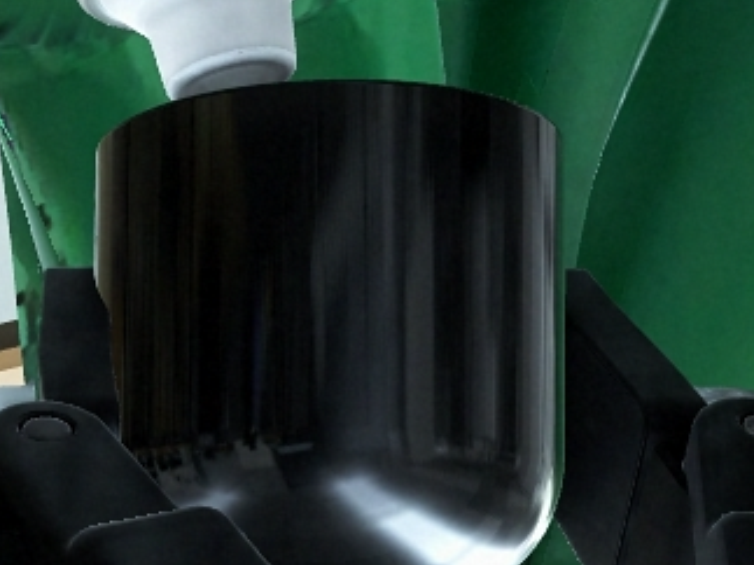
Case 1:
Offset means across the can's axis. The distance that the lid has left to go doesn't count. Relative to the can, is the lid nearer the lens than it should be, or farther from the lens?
Farther
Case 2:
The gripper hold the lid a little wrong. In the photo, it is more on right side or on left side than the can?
Right side
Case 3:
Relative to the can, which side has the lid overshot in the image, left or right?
Right
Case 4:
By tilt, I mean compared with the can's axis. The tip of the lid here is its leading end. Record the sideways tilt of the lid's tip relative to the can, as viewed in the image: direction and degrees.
Right, 12°
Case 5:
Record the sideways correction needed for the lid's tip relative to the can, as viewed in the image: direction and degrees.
Left, 12°
